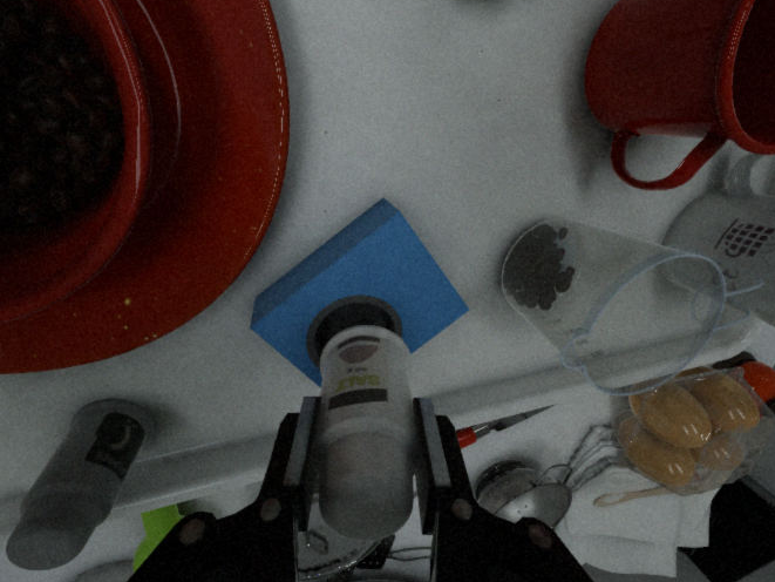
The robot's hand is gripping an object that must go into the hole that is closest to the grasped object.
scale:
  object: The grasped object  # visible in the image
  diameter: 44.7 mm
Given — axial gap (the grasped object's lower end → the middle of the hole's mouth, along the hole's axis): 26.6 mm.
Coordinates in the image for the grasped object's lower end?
[366, 362]

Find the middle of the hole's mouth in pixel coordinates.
[355, 338]

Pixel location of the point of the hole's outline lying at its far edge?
[365, 369]

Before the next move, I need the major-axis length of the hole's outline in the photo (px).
82 px

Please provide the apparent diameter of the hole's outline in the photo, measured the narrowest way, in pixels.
67 px

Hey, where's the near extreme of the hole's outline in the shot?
[345, 304]

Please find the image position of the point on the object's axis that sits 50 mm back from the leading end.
[366, 454]

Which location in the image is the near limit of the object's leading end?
[354, 324]

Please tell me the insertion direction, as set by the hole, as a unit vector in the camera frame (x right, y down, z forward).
[-0.23, -0.36, 0.90]

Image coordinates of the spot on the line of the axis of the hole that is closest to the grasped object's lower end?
[365, 369]

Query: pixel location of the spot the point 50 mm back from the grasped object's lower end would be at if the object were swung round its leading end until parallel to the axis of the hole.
[394, 452]

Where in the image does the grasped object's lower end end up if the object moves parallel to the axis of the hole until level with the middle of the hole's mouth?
[356, 332]

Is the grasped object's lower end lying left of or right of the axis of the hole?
right

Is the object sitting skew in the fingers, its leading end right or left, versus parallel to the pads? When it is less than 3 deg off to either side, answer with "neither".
neither

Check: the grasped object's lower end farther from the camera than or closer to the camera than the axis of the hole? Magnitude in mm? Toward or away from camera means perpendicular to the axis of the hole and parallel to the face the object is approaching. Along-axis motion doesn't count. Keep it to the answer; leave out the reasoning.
closer, 3.9 mm

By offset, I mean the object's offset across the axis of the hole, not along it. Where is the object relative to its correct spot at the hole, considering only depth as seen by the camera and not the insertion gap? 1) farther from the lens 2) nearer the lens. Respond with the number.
2

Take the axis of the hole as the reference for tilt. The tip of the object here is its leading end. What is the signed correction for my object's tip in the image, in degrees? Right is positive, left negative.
-11°

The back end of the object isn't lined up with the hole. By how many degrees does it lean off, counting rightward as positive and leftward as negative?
-11°

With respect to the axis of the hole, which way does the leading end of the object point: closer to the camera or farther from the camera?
farther

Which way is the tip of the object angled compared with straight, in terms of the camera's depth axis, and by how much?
Away from the camera, 3°
